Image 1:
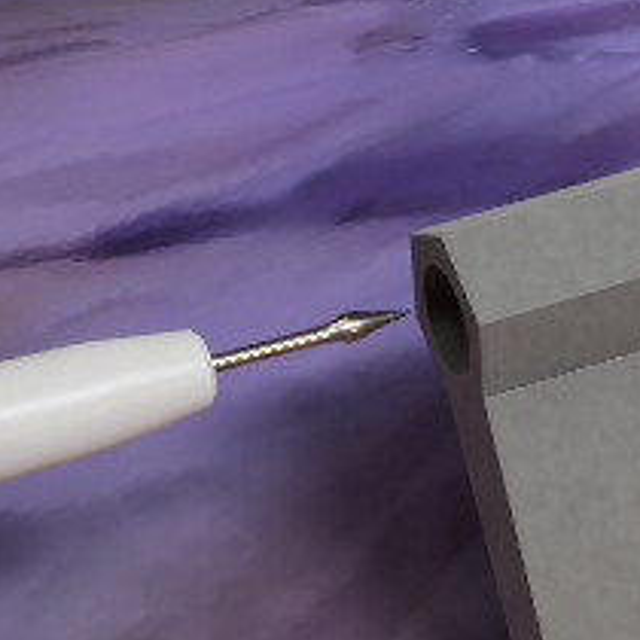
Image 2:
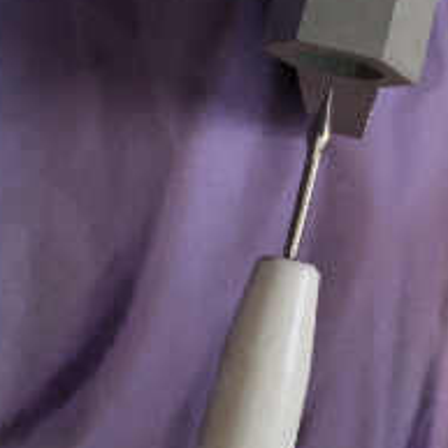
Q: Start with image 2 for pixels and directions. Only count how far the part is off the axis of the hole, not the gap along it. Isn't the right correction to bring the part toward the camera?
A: No

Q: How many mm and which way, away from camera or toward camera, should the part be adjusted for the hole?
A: 2 mm away from the camera.
